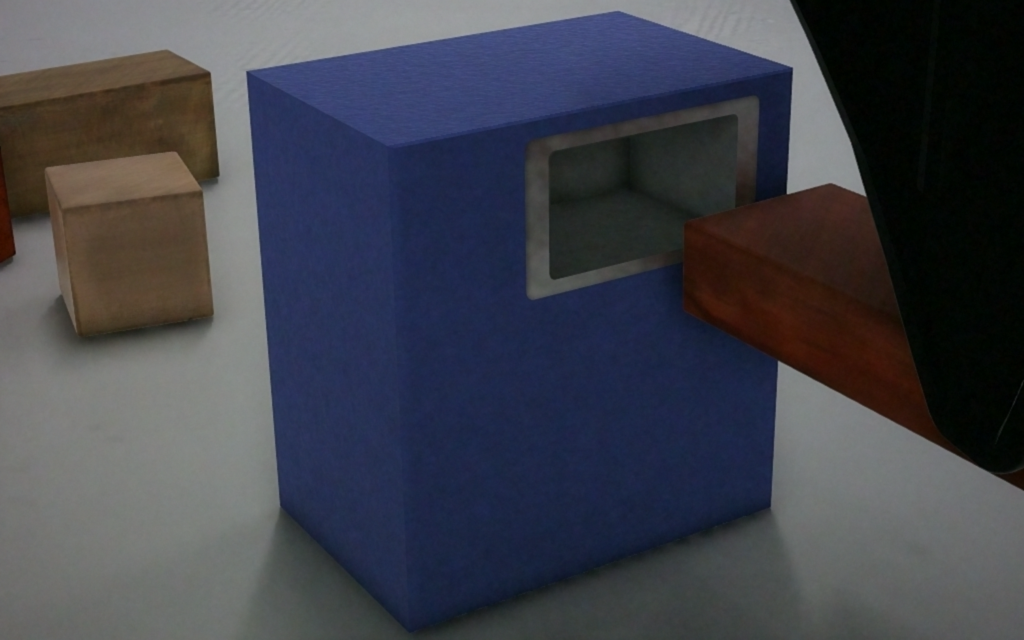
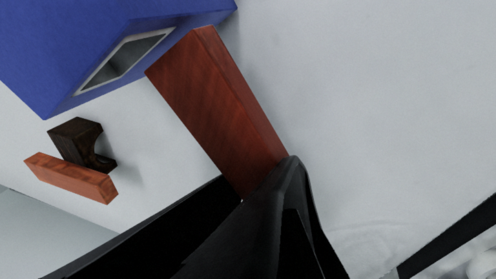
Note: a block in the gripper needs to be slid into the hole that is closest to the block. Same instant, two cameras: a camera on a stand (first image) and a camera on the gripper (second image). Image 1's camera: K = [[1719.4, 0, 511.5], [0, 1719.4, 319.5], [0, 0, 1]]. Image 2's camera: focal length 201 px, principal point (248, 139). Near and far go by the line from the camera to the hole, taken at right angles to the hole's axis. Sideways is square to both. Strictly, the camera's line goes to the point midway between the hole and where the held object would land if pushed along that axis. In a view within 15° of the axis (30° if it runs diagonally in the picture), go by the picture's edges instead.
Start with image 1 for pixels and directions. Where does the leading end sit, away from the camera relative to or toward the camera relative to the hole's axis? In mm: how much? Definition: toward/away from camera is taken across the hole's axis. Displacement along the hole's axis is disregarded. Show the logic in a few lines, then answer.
Image 1: leading end at (756, 245), hole at (645, 195)
Image 2: leading end at (176, 48), hole at (122, 62)
Let g be the gap along the axis, d the offset away from image 1's camera, and s the offset downward in image 1
s ≈ -0.3 mm
In image 1 it looks 18.5 mm out along the axis: 0.65 g + 0.76 d = 18.5
In image 2 it looks 4.3 mm out along the axis: 0.98 g - 0.06 d + 0.2 s = 4.3
Solving: g = 5.6 mm, d = 19.5 mm
Answer: Away, 19.5 mm
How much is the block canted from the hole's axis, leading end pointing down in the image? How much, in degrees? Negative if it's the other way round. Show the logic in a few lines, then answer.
Leading end at (756, 245)
20 mm back along its center line: (846, 286)
If it were straight, that would be at (846, 286)
The difference has a component of 0.4 px up in the image
At about 7.03 px/mm, that's 0.4 / 7.03 = 0.1 mm
Its rear end leans asin(0.1 / 20) = 0° that way
Answer: 0
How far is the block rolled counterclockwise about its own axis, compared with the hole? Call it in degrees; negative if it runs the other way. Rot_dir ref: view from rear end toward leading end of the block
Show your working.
Across its leading end, its midline runs from (755, 289) to (758, 199)
Matched to the hole, that would run from (754, 289) to (758, 199)
So it's rolled about 1° counterclockwise
Answer: 1
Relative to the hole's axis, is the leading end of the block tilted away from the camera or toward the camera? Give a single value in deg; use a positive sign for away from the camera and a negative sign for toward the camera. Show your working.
If it were straight, the block would be seen about 44° from end-on
It's seen about 45° from end-on
Its rear end leans 45 - 44 = 1° away from the camera, so its leading end points toward the camera
Answer: -1
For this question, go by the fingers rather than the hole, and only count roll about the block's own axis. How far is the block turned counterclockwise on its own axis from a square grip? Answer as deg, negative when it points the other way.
1
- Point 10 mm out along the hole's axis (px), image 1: (686, 214)
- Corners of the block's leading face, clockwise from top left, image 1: (680, 220), (831, 180), (827, 268), (680, 311)
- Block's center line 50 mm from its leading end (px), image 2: (246, 151)
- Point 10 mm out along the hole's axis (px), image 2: (141, 86)
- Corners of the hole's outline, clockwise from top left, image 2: (125, 42), (167, 33), (121, 75), (79, 91)
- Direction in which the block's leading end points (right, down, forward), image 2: [-0.51, -0.78, -0.36]
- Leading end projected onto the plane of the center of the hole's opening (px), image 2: (166, 33)
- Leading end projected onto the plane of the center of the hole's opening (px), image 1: (733, 234)
